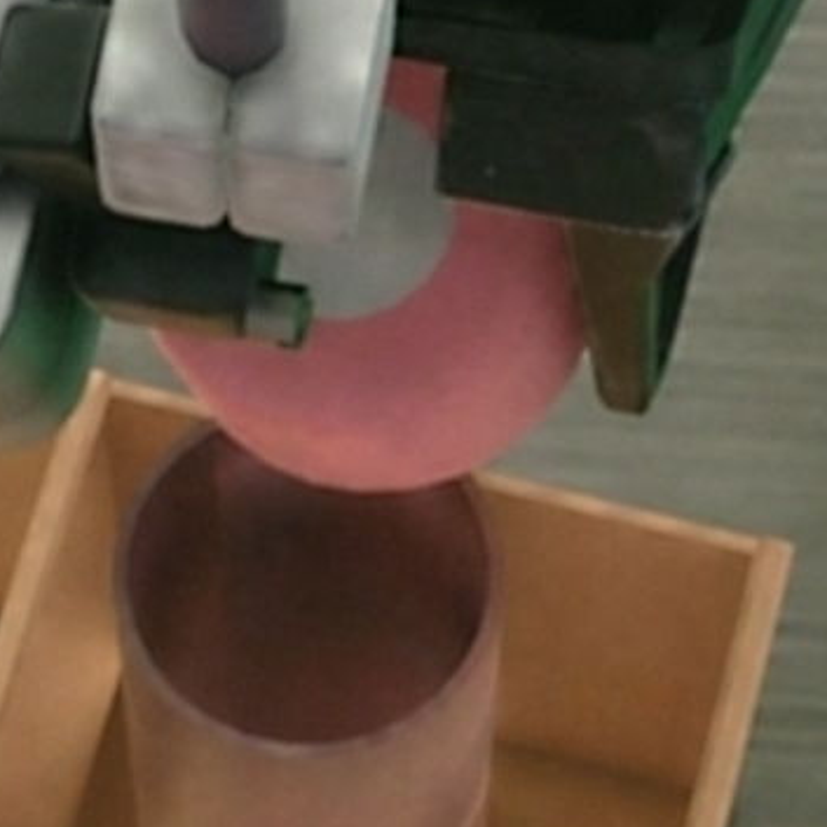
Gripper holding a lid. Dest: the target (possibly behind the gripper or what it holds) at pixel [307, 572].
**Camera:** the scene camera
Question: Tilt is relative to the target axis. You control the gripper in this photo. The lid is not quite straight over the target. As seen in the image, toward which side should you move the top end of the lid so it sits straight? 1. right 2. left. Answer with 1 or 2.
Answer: 1

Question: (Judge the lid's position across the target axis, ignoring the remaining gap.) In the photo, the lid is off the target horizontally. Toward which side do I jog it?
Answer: The left side

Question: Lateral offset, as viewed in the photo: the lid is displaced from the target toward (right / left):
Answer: Right

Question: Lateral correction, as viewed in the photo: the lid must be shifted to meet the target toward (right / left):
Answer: Left

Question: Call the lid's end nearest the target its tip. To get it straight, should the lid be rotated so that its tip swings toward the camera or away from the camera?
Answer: Toward the camera

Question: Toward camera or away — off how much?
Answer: 19.8 mm away from the camera.
